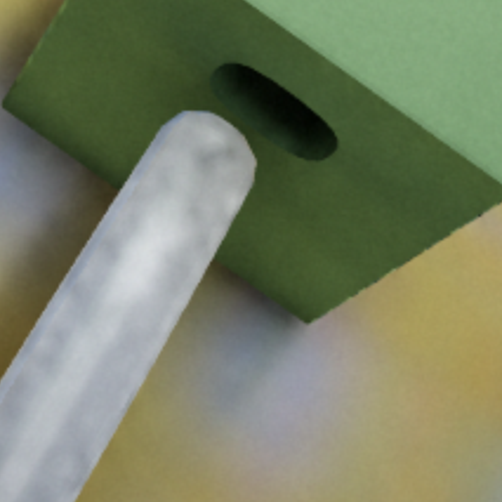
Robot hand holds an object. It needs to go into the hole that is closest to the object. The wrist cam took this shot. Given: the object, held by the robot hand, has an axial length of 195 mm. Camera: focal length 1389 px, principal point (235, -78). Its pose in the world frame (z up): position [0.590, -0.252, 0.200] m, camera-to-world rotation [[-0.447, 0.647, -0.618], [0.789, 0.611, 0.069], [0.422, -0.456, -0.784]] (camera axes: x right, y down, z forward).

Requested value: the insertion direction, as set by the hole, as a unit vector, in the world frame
[-1.00, 0.00, 0.00]
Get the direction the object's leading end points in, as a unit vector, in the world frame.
[-1.00, 0.01, 0.02]
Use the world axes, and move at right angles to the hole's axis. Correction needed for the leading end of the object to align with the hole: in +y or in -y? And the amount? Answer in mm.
4 mm +y
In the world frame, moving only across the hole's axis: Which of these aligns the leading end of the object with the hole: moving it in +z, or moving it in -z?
+z
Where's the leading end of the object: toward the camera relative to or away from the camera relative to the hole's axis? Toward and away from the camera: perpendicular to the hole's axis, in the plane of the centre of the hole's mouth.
away
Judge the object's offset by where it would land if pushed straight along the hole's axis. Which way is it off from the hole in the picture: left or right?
Left
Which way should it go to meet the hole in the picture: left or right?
Right
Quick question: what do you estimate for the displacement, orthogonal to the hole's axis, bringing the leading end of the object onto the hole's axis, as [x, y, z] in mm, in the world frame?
[0.0, 3.7, 4.1]
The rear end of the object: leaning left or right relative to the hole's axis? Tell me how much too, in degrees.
1° left
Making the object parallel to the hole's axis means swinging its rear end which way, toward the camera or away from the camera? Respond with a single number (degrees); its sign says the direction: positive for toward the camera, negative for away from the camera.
1
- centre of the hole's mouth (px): (273, 112)
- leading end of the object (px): (226, 124)
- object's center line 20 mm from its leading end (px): (151, 242)
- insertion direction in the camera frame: [0.45, -0.65, 0.62]
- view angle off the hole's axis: 58°
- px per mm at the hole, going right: 7.6
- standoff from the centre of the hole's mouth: 3 mm
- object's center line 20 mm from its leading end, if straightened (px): (154, 243)
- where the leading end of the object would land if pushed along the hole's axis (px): (237, 107)
